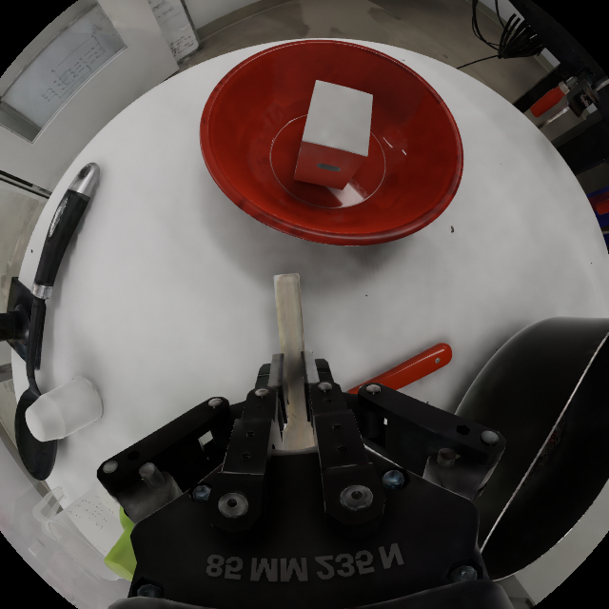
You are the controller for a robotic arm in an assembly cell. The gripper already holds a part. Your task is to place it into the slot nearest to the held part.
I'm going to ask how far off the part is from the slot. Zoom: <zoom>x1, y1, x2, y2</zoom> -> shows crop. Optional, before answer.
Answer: <zoom>160, 70, 460, 370</zoom>
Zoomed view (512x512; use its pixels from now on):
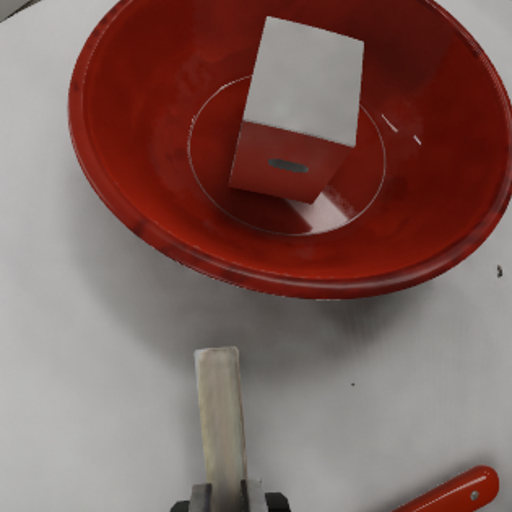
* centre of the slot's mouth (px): (288, 165)
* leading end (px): (215, 348)
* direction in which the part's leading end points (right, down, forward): [-0.09, -1.00, -0.04]
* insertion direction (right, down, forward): [0.16, -0.99, -0.02]
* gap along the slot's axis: 70 mm
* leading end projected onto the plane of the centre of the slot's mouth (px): (251, 152)
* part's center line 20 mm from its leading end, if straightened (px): (205, 410)

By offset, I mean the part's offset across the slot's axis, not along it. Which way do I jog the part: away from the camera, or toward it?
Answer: away

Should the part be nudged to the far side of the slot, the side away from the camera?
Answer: Yes

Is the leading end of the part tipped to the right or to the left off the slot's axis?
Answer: left

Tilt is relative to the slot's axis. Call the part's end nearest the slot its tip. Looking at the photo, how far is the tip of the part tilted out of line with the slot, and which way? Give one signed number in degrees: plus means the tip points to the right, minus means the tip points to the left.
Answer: -14.5°
